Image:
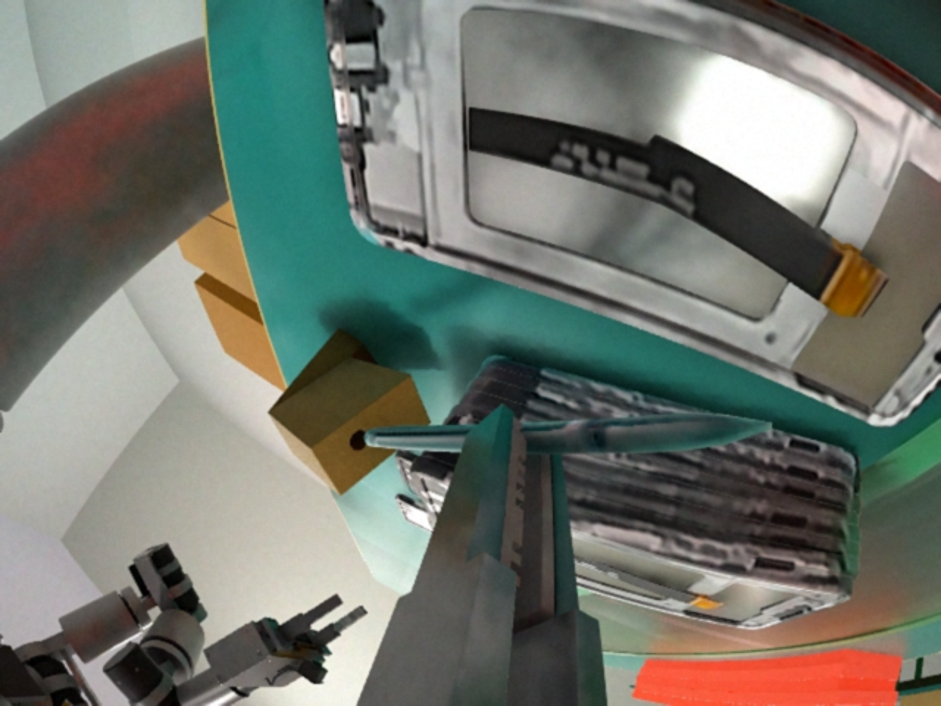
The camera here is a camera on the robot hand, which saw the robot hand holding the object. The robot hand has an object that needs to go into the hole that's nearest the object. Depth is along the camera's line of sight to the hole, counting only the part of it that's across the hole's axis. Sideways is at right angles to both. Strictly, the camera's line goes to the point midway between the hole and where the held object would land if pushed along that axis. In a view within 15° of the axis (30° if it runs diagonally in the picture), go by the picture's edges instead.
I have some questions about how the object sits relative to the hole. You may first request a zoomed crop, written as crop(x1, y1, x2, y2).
crop(290, 350, 440, 500)
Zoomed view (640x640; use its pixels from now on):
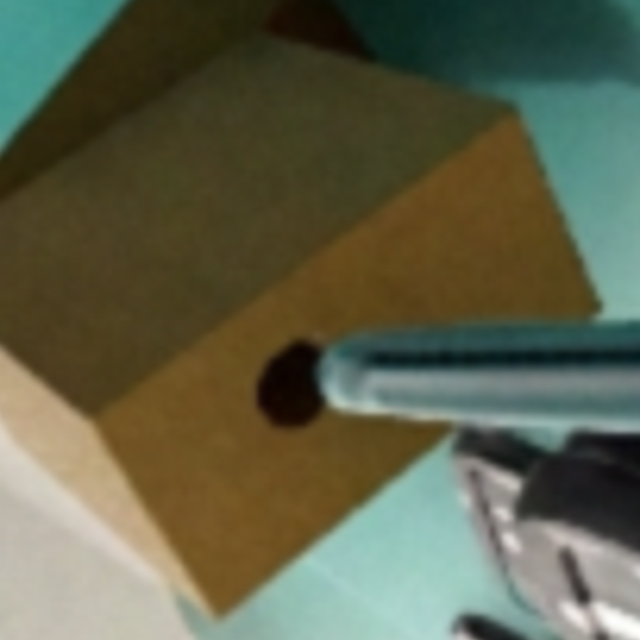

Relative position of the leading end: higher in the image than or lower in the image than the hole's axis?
Higher

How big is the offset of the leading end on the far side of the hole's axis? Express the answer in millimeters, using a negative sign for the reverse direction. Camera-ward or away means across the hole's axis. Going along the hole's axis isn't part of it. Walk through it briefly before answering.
Leading end at (344, 367), hole at (298, 380)
Gap along the axis ≈ 10.2 mm
Pushed straight in, it lands at (282, 333)
Its miss has a component of 37.0 px to the near side
Scale that way ≈ 9.72 px/mm
Offset = 37.0 / 9.72 = 3.8 mm
Answer: -3.8

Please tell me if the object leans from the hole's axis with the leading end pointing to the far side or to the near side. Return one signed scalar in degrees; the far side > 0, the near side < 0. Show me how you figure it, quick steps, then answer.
Leading end at (344, 367)
30 mm back along its center line: (567, 372)
If it were straight, that would be at (573, 489)
The difference has a component of 49.3 px to the near side
At about 10.98 px/mm, that's 49.3 / 10.98 = 4.5 mm
Its tail end leans asin(4.5 / 30) = 9° that way, so its leading end points to the far side
Answer: 9

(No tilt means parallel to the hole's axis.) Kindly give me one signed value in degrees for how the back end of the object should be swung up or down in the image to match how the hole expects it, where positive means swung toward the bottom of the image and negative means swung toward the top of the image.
+13°

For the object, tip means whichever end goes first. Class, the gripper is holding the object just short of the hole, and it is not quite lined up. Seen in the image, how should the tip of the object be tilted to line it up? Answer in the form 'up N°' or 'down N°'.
up 13°
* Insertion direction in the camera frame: [-0.70, -0.12, 0.71]
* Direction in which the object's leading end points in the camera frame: [-0.69, 0.15, 0.71]
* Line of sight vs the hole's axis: 34 deg
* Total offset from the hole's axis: 4.8 mm
